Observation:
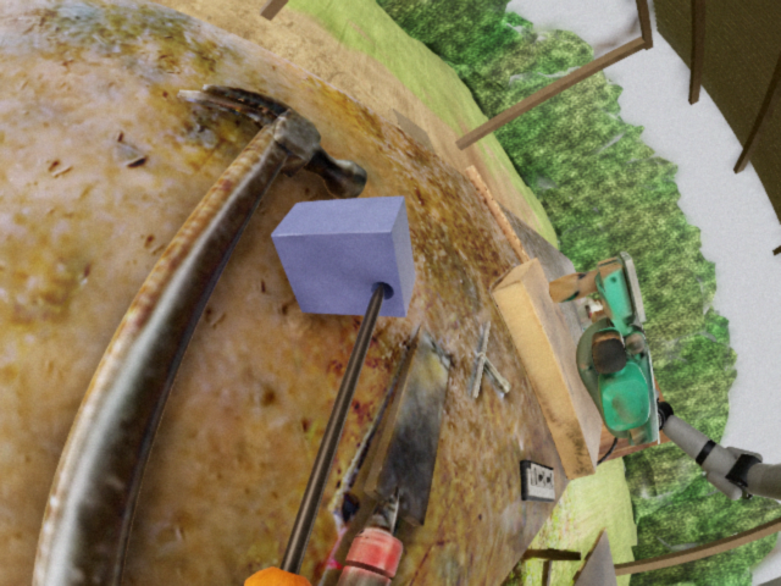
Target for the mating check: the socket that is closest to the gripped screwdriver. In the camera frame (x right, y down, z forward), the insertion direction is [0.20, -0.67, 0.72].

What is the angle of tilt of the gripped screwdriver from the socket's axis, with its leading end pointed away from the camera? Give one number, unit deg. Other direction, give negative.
0

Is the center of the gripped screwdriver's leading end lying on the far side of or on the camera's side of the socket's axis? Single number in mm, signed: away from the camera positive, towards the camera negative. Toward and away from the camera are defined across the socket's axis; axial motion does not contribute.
-4.7
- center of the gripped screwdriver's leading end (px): (381, 284)
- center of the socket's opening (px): (382, 290)
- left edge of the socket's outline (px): (370, 287)
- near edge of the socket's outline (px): (385, 282)
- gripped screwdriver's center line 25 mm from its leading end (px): (369, 323)
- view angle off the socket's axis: 44°
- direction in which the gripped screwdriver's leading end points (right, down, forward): [0.20, -0.67, 0.72]
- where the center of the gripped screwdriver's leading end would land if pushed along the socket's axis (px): (382, 283)
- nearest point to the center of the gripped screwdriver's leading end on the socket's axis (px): (381, 292)
